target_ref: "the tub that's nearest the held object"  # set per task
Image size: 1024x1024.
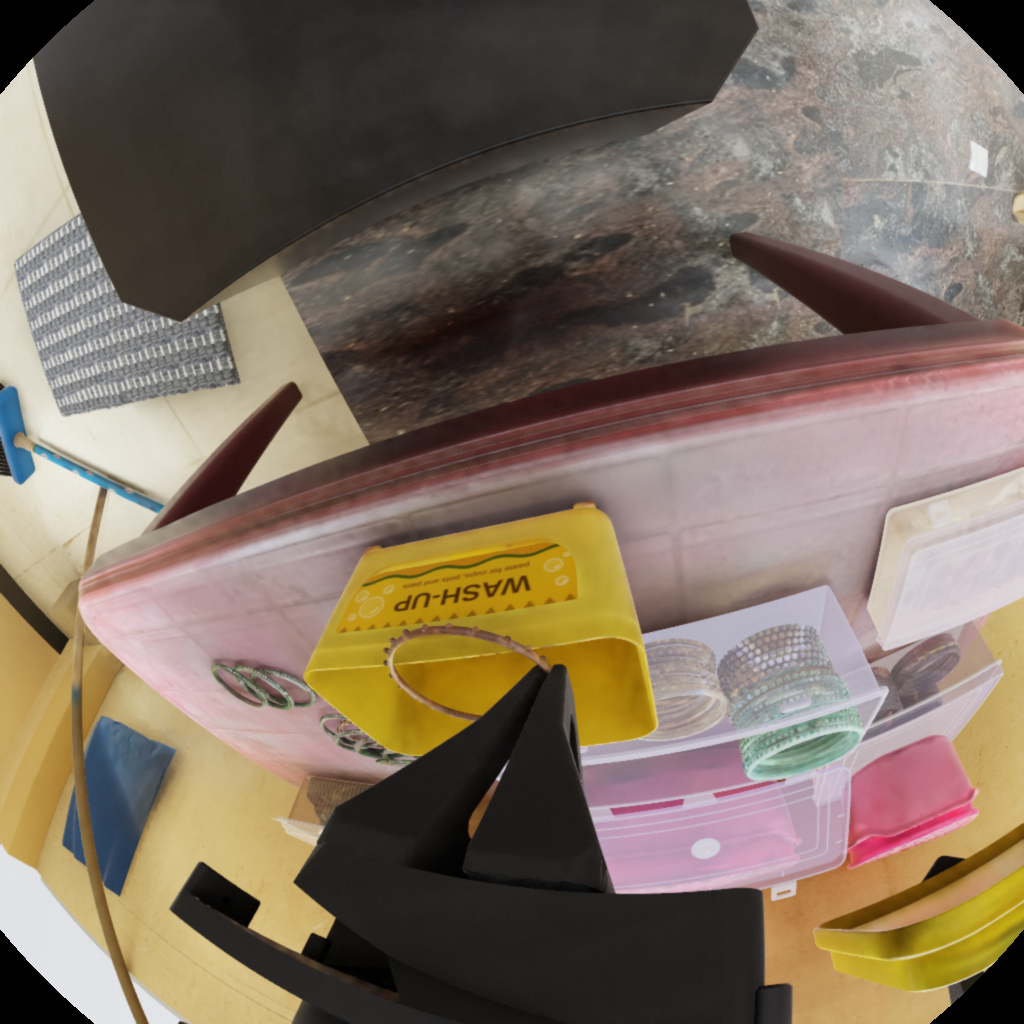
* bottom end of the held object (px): (472, 678)
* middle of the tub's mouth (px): (484, 714)
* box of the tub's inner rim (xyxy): [294, 628, 656, 755]
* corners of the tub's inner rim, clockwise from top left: (294, 670), (638, 628), (656, 734), (396, 755)
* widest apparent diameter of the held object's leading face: 184 px
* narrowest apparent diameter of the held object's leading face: 91 px
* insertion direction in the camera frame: [0.05, -0.62, 0.78]
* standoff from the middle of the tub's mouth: 4.0 mm
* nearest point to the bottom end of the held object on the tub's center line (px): (483, 723)
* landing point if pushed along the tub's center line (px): (473, 667)

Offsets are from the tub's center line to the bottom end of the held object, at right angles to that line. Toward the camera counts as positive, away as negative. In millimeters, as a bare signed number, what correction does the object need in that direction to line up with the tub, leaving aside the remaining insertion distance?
-34.2

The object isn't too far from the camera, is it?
No, it isn't.

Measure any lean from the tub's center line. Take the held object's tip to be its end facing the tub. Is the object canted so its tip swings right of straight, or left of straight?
Right

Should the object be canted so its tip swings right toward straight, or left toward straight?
Left
